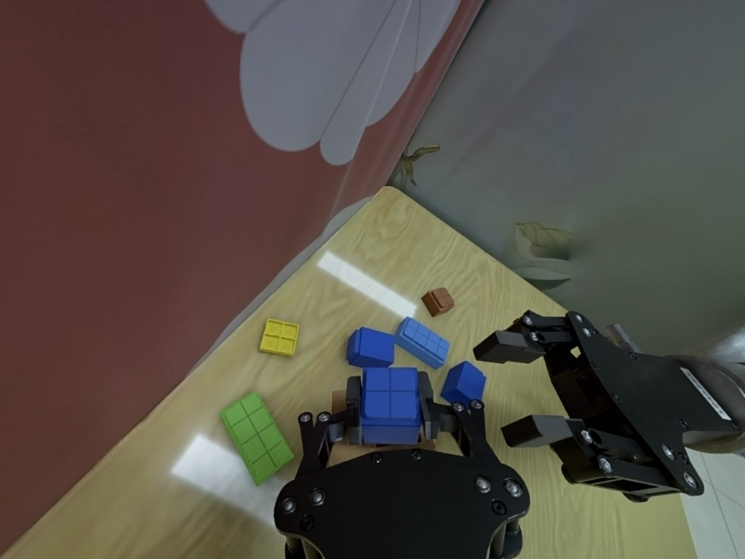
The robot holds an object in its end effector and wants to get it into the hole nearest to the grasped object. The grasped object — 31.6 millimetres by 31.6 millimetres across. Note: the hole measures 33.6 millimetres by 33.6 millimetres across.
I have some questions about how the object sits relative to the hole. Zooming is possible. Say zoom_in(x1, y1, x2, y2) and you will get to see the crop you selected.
zoom_in(280, 330, 430, 480)
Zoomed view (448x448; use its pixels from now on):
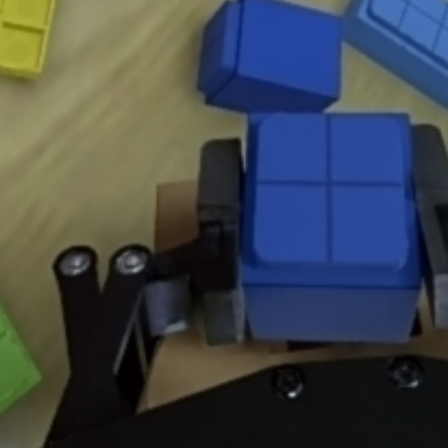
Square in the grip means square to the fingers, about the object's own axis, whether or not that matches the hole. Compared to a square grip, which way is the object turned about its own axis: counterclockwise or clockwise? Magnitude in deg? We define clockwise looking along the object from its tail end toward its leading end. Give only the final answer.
Clockwise, 5°
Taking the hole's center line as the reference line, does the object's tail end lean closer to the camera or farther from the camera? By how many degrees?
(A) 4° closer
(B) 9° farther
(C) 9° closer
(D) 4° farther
C
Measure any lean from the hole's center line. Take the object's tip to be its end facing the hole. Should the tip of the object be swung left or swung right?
It should be swung right.
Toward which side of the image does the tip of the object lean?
Left
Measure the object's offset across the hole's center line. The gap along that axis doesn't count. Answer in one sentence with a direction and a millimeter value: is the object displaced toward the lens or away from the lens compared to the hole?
It is displaced 4.2 mm toward the lens.
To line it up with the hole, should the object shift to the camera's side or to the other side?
the other side
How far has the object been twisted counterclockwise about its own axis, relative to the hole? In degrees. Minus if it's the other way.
-6
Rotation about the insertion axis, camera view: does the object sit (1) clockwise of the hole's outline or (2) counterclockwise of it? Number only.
1
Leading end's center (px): (329, 258)
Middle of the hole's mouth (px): (337, 265)
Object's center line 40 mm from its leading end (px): (329, 190)
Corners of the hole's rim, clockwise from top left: (262, 205), (397, 185), (423, 335), (268, 355)
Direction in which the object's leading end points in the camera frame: [0.05, 0.66, 0.75]
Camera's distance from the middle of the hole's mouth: 21.9 cm
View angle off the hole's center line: 24°
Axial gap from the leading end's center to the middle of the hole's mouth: 14.2 mm
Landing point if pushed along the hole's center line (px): (338, 285)
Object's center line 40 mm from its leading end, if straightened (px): (297, 166)
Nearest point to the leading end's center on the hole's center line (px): (327, 238)
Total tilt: 11°
